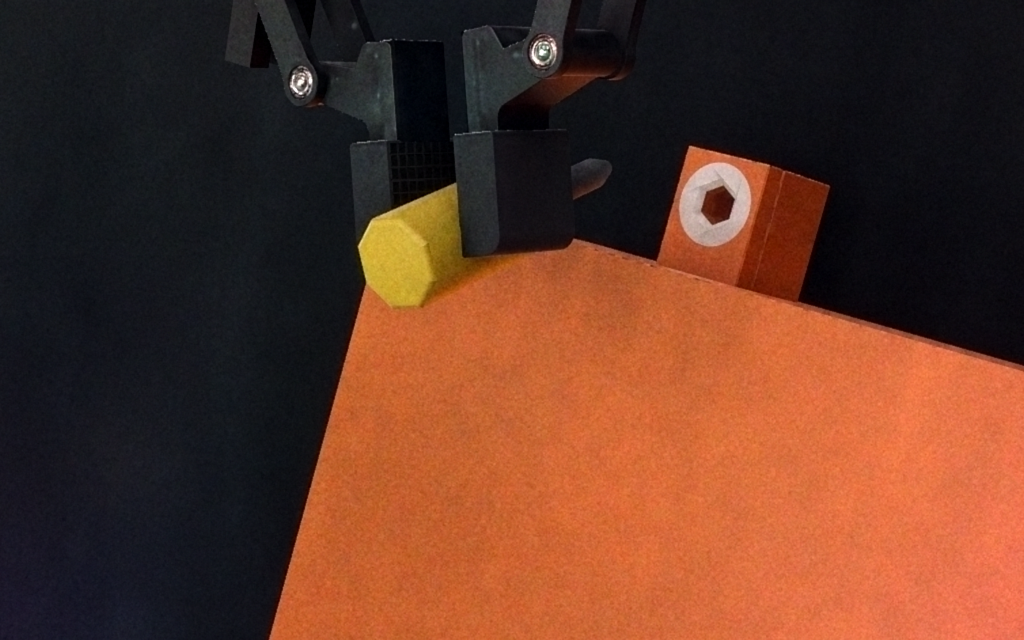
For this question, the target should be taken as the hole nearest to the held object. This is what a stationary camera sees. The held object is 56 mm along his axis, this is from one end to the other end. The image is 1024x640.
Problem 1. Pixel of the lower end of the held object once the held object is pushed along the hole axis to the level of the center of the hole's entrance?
(708,198)
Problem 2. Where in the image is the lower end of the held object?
(607,166)
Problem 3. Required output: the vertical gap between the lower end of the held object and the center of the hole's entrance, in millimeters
30.6
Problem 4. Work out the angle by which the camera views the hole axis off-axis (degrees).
35
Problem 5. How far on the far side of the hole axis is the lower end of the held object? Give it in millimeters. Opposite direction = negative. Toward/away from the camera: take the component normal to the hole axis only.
1.8
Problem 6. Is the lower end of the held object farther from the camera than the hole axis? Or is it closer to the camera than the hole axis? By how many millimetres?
1.8 mm farther
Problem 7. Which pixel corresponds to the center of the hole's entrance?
(714,204)
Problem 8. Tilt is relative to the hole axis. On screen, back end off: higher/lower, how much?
Lower, 24°
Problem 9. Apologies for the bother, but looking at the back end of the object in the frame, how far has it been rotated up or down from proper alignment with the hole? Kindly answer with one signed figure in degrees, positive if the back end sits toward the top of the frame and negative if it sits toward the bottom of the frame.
-24°
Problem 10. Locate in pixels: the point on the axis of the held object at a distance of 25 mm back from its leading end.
(517,208)
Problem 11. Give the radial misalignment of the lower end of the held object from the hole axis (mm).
1.9
